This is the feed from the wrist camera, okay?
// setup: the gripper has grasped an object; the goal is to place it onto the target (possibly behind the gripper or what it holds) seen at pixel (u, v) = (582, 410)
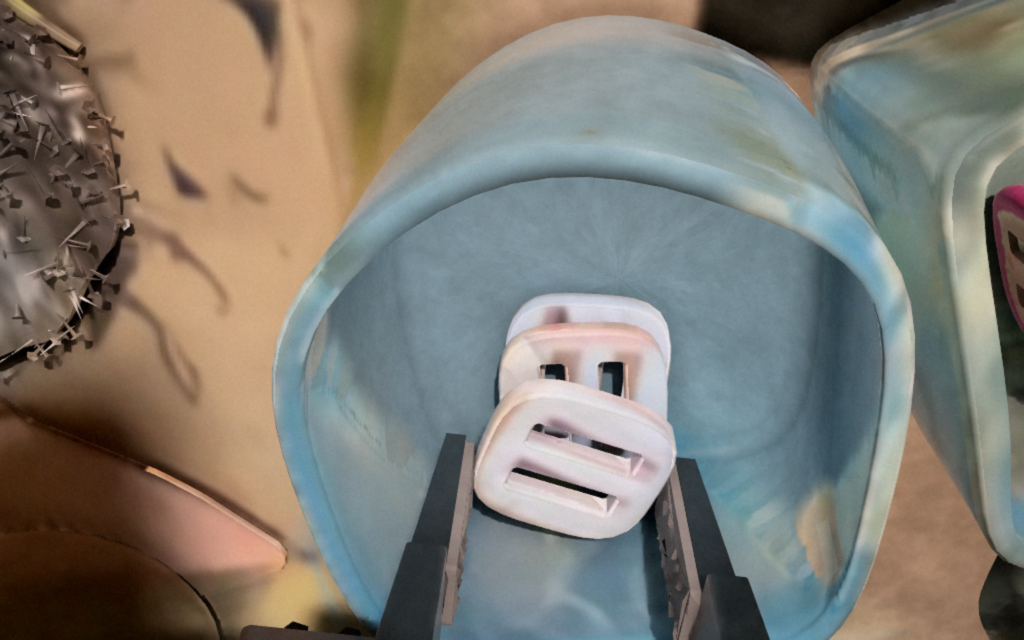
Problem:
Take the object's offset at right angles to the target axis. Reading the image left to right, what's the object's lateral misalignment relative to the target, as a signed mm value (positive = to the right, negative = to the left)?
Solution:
-2 mm
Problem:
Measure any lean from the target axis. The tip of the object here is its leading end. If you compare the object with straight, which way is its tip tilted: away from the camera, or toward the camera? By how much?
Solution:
Toward the camera, 5 degrees
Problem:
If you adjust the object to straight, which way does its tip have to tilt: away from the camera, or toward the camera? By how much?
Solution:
Away from the camera, 5 degrees
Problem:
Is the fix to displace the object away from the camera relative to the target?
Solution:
No
